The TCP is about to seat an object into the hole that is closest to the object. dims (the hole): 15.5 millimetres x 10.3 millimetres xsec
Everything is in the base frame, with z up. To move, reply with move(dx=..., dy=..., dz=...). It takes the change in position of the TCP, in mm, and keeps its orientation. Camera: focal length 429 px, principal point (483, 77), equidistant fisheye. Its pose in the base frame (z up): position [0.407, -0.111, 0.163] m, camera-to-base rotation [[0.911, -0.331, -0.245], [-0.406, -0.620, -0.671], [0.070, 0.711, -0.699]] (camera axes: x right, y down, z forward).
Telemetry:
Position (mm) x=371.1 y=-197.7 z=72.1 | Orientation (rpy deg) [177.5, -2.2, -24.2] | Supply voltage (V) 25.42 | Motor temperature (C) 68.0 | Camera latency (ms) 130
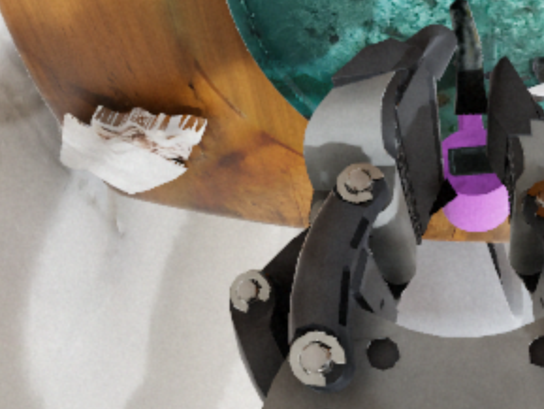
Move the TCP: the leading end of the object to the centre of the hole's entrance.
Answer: move(dx=-10.8, dy=-25.5, dz=0.2)
